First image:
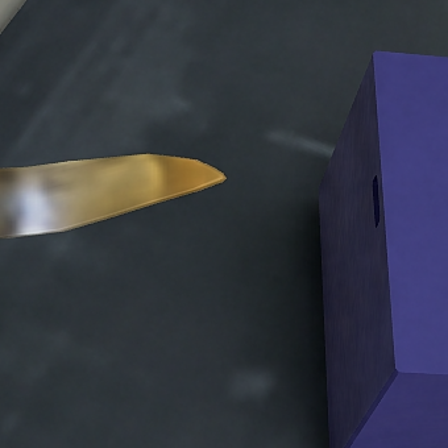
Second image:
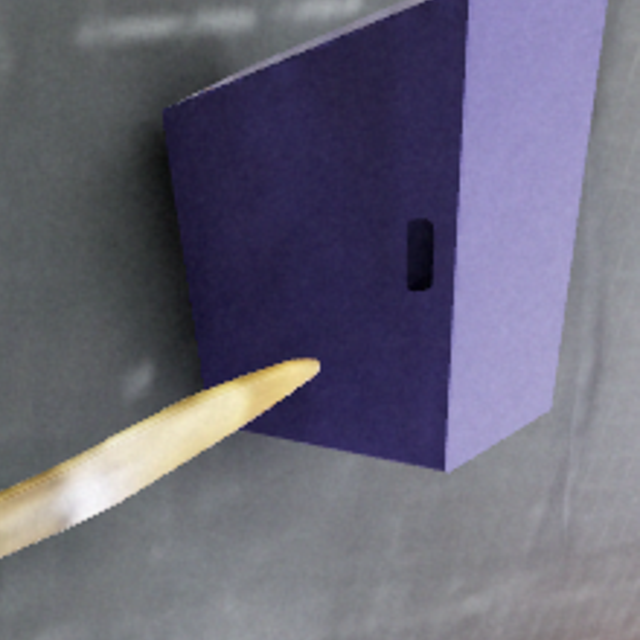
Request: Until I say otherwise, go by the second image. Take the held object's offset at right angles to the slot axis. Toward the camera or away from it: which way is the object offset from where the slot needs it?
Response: Toward

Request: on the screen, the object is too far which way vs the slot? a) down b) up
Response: a

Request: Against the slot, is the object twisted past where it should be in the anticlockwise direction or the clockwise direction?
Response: clockwise

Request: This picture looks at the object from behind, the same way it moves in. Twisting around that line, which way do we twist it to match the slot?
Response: Counterclockwise.

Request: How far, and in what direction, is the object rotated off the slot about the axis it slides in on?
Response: 23 degrees clockwise

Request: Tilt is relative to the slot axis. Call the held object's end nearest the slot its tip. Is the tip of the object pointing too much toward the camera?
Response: Yes

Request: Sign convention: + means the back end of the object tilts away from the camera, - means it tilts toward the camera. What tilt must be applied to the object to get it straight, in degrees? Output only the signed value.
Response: -10
